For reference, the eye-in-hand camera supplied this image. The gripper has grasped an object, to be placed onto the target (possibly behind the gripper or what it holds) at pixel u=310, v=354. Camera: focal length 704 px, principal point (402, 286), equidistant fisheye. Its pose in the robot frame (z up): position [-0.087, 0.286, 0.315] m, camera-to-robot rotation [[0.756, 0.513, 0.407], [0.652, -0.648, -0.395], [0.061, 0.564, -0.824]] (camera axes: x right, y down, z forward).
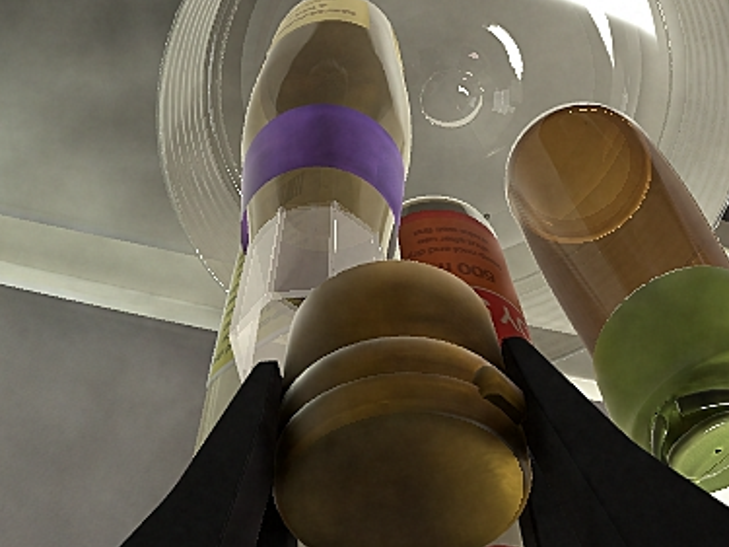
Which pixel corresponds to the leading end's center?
(391, 347)

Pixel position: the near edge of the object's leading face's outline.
(395, 256)

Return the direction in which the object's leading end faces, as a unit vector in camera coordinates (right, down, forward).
[-0.06, -0.53, 0.85]

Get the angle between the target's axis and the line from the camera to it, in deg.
40

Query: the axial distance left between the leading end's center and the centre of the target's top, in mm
3.6

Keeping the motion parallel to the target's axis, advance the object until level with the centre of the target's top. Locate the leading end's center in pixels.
(390, 333)

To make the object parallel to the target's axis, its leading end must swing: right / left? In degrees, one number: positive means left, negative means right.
0

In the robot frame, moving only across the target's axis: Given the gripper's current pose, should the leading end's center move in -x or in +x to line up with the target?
-x

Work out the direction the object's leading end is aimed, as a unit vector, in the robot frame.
[0.03, -0.03, -1.00]

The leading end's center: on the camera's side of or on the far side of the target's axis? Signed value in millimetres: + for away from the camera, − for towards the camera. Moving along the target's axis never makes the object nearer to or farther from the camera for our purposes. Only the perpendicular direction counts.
-4.3

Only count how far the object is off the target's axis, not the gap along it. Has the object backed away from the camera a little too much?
No

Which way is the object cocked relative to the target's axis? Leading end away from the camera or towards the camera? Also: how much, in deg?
3 degrees away

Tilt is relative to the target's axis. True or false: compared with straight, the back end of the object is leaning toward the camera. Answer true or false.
true

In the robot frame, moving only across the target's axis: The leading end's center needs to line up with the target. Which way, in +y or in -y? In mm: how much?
11.8 mm -y

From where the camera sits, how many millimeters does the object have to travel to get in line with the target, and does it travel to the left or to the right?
13.6 mm, to the left

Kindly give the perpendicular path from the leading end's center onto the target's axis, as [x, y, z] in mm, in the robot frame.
[-8.0, -11.8, 0.0]
